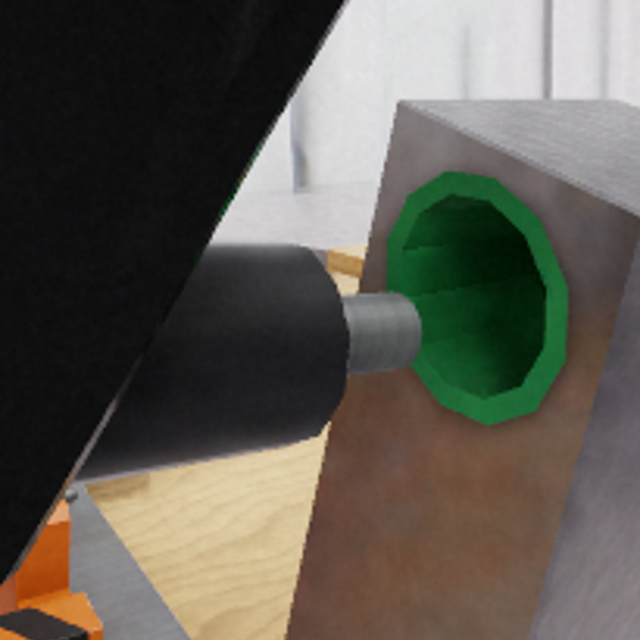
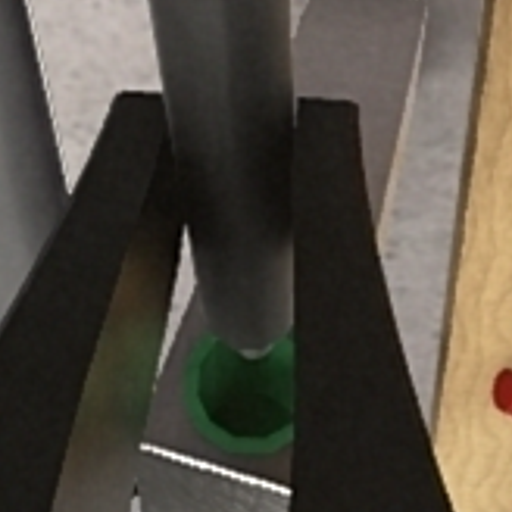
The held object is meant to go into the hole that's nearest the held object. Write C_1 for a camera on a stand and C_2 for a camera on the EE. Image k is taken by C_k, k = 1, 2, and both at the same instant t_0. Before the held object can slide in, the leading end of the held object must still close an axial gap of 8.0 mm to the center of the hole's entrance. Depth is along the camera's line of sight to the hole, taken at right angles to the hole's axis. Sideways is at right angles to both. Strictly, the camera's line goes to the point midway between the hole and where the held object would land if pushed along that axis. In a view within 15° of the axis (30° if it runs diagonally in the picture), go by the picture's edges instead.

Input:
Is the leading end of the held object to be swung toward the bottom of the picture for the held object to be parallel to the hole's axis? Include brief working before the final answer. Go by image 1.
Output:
Leading end at [397, 330]
20 mm back along its center line: [188, 348]
If it were straight, that would be at [178, 376]
The difference has a component of 25.4 px toward the top of the picture
At about 15.49 px/mm, that's 25.4 / 15.49 = 1.6 mm
Its back end leans asin(1.6 / 20) = 5° that way, so its leading end points toward the bottom of the picture
Final answer: no

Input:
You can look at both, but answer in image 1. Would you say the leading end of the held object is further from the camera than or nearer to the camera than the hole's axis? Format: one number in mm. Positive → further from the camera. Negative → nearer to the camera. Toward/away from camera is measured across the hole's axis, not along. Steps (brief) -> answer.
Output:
Image 1: leading end at [397, 330], hole at [467, 294]
Image 2: leading end at [254, 338], hole at [252, 380]
Let g be the gap along the axis, d the offset away from image 1's camera, and s the offset downward in image 1
s ≈ 1.7 mm
In image 1 it looks 6.1 mm out along the axis: 0.7 g + 0.71 d - 0.01 s = 6.1
In image 2 it looks 0.2 mm across the axis (right is positive): 0.94 d - 0.33 s = 0.2
Solving: g = 7.9 mm, d = 0.8 mm
Final answer: +0.8

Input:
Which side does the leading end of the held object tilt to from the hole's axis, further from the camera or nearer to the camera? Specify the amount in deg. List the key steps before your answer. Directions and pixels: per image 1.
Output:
If it were straight, the held object would be seen about 49° from end-on
It's seen about 44° from end-on
Its back end leans 49 - 44 = 5° nearer to the camera, so its leading end points further from the camera
Final answer: 5° further
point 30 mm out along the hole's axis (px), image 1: [153, 353]
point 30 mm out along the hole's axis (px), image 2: [254, 258]
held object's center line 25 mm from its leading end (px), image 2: [245, 250]
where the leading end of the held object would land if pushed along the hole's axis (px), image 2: [254, 368]
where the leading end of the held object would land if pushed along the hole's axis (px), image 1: [465, 315]

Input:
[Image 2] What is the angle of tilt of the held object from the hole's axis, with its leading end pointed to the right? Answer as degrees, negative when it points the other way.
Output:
+3

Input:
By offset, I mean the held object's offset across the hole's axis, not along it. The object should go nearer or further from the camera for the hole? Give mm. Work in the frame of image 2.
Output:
Nearer, 1.9 mm.

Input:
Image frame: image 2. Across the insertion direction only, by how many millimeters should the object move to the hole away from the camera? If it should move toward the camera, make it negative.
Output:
-1.9 mm
